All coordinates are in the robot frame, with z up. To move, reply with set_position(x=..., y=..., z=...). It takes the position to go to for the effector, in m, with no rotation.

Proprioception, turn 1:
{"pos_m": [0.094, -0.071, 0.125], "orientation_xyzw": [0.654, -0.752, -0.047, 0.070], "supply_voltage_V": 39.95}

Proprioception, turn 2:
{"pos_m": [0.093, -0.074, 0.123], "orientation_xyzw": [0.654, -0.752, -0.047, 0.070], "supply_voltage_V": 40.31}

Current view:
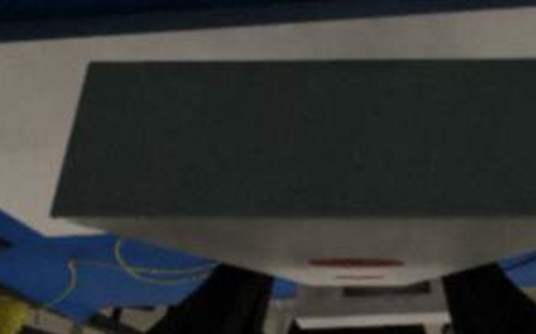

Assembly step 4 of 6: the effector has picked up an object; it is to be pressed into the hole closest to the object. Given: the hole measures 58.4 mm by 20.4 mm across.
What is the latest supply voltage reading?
40.31 V
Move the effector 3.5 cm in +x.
set_position(x=0.128, y=-0.074, z=0.123)
